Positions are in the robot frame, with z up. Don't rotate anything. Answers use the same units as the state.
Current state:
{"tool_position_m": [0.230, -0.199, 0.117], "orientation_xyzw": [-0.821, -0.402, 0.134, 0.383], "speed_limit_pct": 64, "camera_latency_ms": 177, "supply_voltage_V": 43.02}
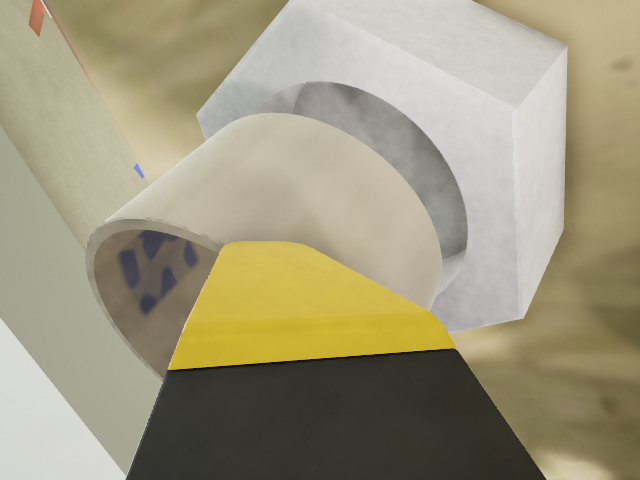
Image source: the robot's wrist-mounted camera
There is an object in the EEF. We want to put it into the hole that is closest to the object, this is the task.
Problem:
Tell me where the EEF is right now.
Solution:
[0.230, -0.199, 0.117]

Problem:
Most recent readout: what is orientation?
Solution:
[-0.821, -0.402, 0.134, 0.383]
